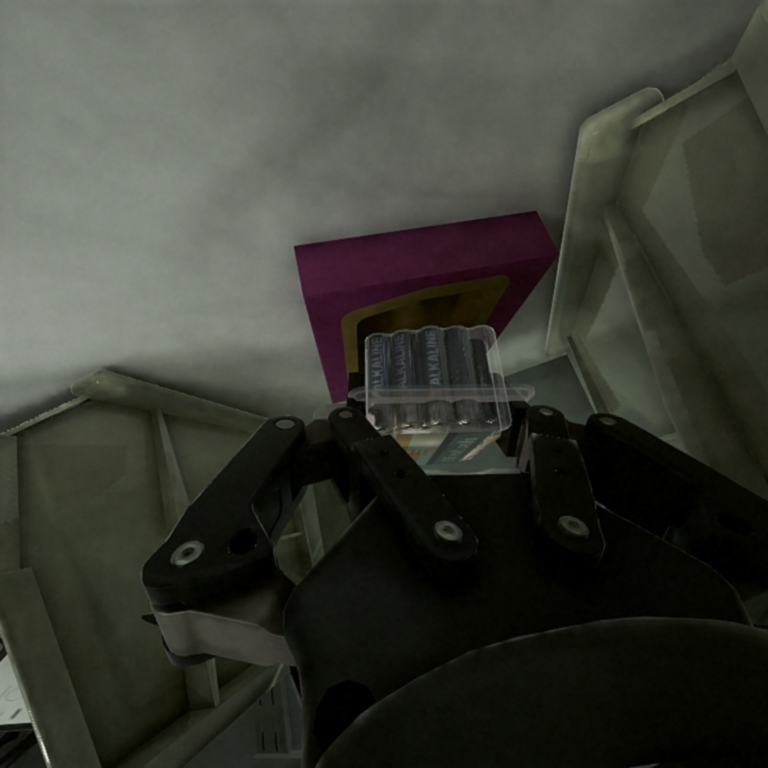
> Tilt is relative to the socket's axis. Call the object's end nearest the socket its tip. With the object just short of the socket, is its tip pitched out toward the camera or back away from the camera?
Back away from the camera
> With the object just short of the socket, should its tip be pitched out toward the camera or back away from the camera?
Out toward the camera
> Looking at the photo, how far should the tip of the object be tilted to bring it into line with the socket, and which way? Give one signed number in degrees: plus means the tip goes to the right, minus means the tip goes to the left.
-11°
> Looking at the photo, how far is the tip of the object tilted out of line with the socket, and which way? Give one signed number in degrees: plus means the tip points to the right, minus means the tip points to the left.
11°
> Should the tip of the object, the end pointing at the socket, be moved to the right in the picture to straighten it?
No
